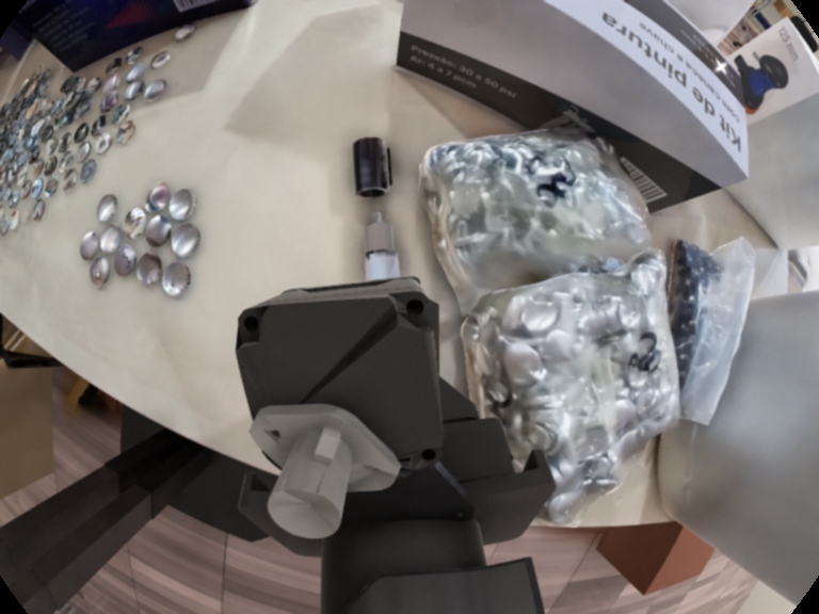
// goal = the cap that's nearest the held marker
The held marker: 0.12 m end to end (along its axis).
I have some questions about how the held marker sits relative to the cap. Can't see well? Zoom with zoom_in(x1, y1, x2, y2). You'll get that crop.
zoom_in(320, 150, 430, 260)
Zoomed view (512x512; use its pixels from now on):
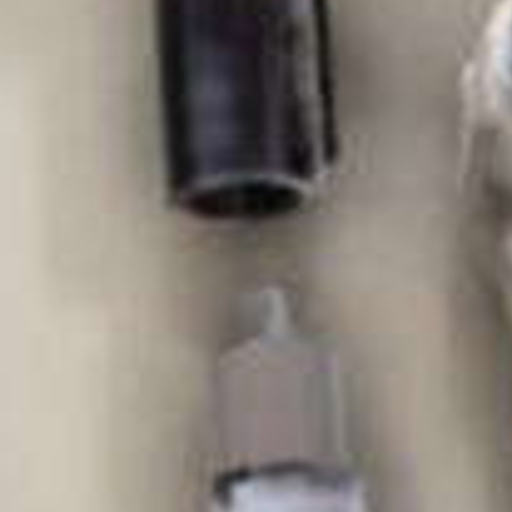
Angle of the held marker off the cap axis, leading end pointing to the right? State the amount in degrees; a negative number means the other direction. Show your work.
Leading end at (264, 286)
20 mm back along its center line: (277, 446)
If it were straight, that would be at (274, 447)
The difference has a component of 3.2 px to the right
At about 8.45 px/mm, that's 3.2 / 8.45 = 0.4 mm
Its tail end leans asin(0.4 / 20) = 1° that way, so its leading end points to the left
Final answer: -1
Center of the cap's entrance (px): (244, 200)
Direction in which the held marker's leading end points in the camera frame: [-0.10, -1.00, 0.01]
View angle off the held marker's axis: 73°
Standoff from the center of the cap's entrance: 10.6 mm
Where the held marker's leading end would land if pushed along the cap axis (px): (259, 204)
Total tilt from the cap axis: 1°
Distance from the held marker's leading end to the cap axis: 2.6 mm
